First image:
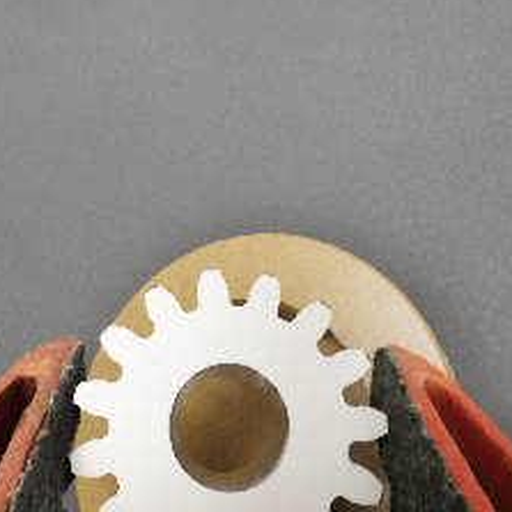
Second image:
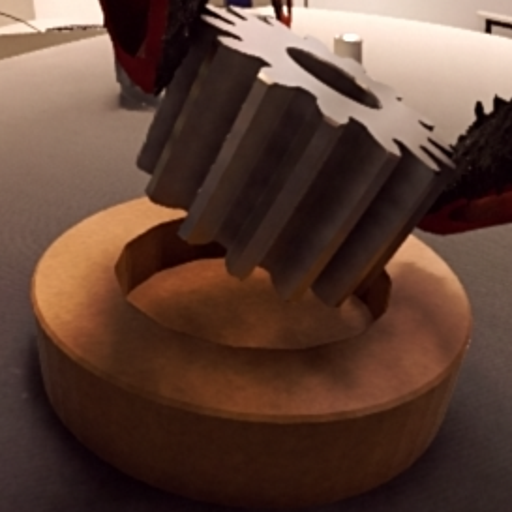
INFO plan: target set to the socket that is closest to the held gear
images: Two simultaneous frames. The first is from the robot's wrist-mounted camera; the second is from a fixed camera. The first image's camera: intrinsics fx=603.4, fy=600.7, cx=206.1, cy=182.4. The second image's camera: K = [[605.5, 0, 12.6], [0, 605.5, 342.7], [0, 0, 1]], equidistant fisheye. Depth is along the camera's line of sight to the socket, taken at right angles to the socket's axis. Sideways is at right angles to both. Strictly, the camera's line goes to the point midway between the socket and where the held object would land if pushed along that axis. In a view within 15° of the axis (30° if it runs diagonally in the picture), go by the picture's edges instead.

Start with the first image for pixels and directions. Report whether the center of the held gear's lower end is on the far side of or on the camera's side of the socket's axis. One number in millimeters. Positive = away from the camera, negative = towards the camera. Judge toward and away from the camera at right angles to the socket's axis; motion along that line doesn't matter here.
-0.3

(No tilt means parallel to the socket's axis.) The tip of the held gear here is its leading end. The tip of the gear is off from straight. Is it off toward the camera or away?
away
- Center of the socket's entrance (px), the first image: (243, 424)
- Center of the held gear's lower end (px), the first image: (221, 423)
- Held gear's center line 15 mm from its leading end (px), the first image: (225, 424)
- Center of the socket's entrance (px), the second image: (254, 265)
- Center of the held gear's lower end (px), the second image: (258, 209)
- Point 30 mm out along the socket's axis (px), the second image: (259, 88)
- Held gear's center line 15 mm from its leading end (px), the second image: (302, 133)
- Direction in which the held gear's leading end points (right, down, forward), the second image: [-0.23, 0.63, 0.75]
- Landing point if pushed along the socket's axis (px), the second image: (255, 268)
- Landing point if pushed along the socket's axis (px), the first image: (244, 429)

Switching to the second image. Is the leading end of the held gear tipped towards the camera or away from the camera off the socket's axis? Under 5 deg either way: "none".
Away
